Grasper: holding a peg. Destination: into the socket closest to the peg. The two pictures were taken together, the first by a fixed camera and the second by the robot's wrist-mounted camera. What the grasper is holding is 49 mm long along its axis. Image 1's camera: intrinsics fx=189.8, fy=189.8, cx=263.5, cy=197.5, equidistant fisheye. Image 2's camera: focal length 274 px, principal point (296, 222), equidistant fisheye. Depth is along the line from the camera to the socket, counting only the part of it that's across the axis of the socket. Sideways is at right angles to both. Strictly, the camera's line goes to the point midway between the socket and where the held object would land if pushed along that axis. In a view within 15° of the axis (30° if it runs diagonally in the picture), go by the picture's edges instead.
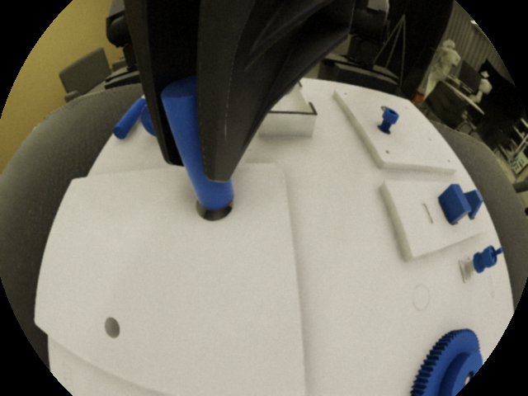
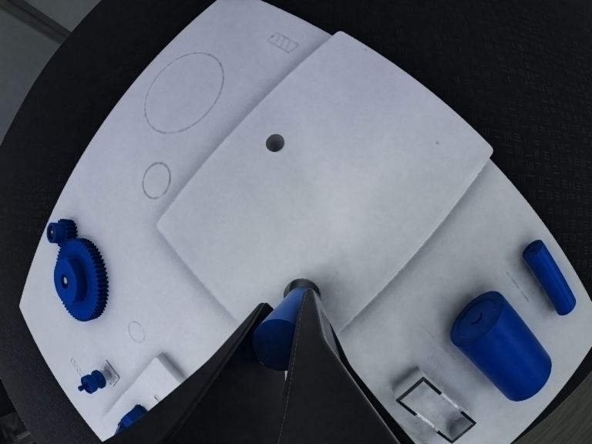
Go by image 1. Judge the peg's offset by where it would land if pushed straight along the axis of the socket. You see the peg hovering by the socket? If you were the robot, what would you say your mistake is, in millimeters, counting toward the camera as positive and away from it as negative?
-2.1 mm

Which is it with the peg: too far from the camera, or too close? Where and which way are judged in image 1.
Too far from the camera, 2.1 mm.

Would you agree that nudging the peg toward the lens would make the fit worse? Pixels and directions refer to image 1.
No

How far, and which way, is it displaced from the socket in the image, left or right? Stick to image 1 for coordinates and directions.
1.9 mm right

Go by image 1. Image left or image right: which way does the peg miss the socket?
Image right
